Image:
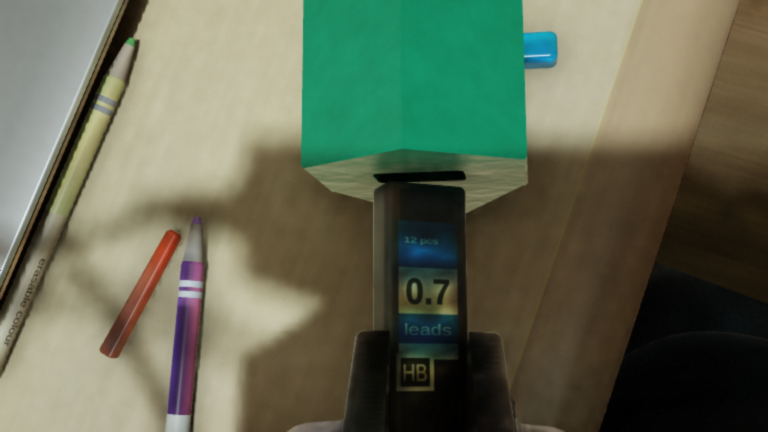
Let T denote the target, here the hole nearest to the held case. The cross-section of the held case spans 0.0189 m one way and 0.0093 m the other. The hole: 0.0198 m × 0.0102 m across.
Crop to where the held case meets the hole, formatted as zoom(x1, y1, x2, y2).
zoom(230, 52, 610, 432)
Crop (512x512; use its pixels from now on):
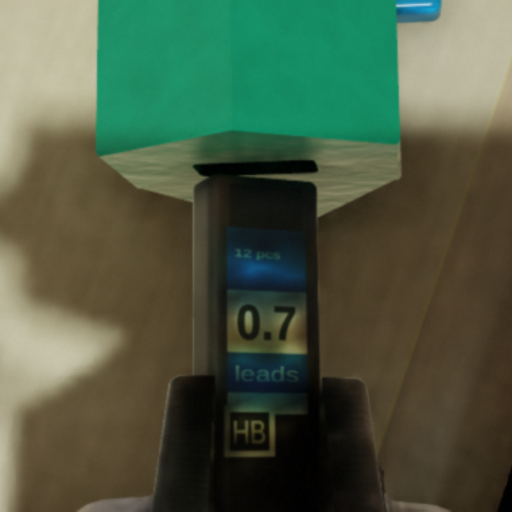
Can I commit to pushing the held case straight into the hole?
Not yet. Turn the held case 30.8 deg counterclockwise, as seen from its back end. Then push it straight in.
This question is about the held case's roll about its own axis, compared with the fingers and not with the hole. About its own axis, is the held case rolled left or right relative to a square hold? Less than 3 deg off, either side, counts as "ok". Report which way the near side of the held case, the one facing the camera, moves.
right
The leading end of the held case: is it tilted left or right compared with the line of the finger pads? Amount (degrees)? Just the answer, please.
left, 1.0 deg
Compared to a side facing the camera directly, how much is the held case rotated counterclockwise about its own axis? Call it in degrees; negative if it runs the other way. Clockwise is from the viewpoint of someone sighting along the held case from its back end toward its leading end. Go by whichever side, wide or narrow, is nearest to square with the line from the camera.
-23.4
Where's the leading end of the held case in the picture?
(254, 181)
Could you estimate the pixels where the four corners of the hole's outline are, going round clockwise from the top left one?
(190, 164), (314, 159), (319, 172), (201, 176)
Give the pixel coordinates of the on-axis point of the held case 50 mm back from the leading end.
(257, 498)
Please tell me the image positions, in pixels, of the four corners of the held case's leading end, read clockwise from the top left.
(190, 183), (211, 171), (320, 180), (295, 191)
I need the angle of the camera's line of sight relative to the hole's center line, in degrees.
78.0 deg
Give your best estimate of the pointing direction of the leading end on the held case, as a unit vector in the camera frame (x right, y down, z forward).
[0.00, -0.98, 0.18]
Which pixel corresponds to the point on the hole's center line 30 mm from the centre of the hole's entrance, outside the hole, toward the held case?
(257, 354)
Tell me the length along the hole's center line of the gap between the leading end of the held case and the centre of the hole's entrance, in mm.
2.2 mm
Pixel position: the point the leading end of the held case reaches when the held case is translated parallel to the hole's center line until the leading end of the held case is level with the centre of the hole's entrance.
(254, 168)
